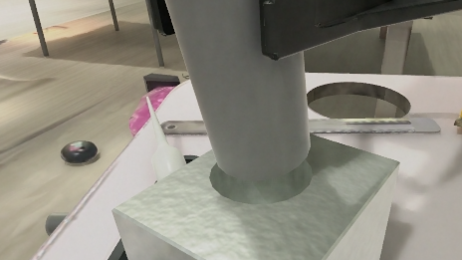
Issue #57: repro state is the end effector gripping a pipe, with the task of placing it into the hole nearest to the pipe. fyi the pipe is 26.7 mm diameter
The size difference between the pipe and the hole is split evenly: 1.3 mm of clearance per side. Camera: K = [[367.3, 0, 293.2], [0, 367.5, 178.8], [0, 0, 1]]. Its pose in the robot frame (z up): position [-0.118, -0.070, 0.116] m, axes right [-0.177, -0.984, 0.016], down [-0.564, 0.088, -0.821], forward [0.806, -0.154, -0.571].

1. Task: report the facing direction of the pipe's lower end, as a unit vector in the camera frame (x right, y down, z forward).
[0.09, 0.71, 0.70]
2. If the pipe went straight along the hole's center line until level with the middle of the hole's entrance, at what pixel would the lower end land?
(263, 169)
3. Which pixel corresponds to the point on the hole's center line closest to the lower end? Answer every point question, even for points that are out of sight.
(260, 150)
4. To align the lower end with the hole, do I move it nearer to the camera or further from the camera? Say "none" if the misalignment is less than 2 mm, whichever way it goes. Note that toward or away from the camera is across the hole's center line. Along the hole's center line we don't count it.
none
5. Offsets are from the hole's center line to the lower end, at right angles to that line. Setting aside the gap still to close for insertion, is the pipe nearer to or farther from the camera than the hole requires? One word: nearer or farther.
farther
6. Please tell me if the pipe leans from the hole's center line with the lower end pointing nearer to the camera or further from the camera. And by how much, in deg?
Further, 9°
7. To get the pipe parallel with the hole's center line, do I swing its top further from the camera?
Yes
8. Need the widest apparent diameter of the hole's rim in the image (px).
102 px
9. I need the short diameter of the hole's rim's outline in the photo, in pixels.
57 px
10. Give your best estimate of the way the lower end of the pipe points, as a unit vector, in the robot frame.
[0.14, -0.13, -0.98]
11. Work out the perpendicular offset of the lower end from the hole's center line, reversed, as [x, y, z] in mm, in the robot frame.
[-1.5, 0.7, 0.0]
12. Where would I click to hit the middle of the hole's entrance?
(261, 172)
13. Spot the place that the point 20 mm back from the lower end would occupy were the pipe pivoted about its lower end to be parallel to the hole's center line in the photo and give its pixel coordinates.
(259, 77)
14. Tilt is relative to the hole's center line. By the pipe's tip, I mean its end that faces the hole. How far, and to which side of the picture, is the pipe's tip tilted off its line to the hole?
7° to the right
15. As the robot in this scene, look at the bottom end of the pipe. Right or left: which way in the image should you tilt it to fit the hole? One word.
left
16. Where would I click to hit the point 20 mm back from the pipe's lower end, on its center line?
(250, 83)
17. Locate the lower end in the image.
(262, 147)
